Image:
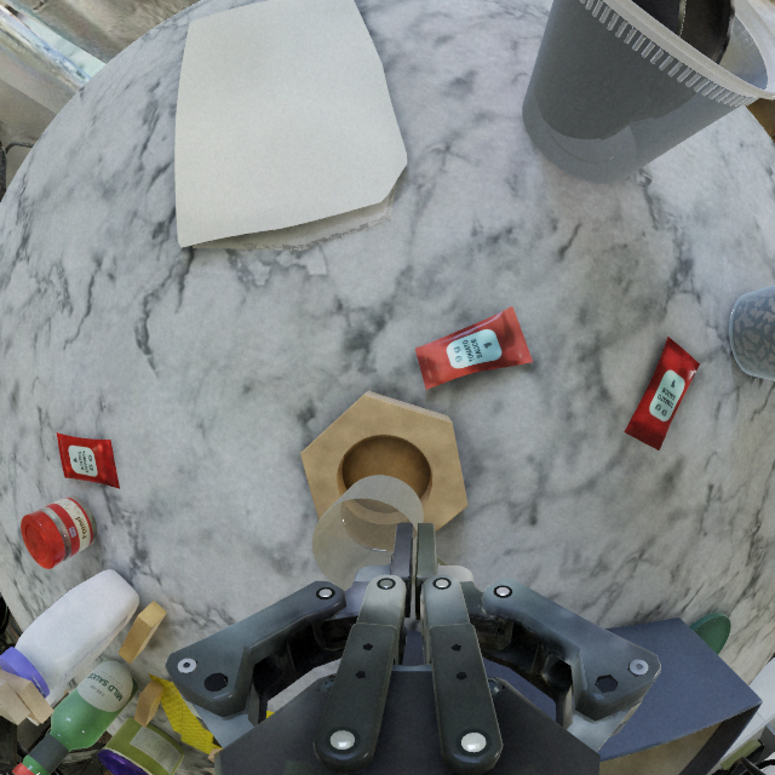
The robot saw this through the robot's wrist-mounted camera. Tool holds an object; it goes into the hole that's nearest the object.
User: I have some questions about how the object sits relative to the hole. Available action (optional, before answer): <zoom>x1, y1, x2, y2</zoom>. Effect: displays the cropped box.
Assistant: <zoom>270, 400, 490, 620</zoom>
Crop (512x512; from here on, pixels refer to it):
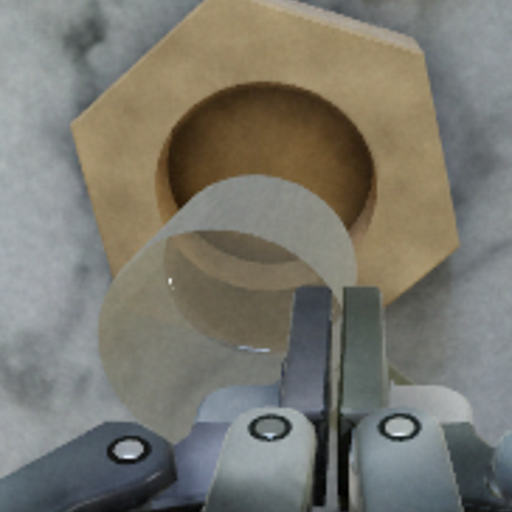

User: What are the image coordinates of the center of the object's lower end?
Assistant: (259, 265)

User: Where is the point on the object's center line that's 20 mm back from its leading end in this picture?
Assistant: (246, 296)

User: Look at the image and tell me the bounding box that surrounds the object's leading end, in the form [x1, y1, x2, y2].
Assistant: [166, 174, 355, 350]

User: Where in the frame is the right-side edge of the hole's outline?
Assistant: (375, 208)

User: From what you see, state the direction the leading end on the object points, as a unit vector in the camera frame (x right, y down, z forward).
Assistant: [0.13, 0.00, 0.99]

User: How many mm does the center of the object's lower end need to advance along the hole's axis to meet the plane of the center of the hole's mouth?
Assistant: 2.8 mm

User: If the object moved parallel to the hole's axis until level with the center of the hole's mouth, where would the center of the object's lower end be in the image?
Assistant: (260, 260)

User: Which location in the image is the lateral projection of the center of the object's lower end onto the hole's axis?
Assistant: (264, 193)

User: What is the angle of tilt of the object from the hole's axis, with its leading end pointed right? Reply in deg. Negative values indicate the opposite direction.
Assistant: +5

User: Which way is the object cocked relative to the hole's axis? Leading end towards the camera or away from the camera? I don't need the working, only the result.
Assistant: away

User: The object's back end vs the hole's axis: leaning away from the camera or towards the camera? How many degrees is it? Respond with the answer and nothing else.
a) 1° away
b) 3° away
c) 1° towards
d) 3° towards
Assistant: d

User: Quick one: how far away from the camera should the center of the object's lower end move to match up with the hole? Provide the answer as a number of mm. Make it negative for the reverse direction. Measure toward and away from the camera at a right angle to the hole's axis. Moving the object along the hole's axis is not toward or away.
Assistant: -17.3

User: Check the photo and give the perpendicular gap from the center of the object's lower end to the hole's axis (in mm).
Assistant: 17.4 mm
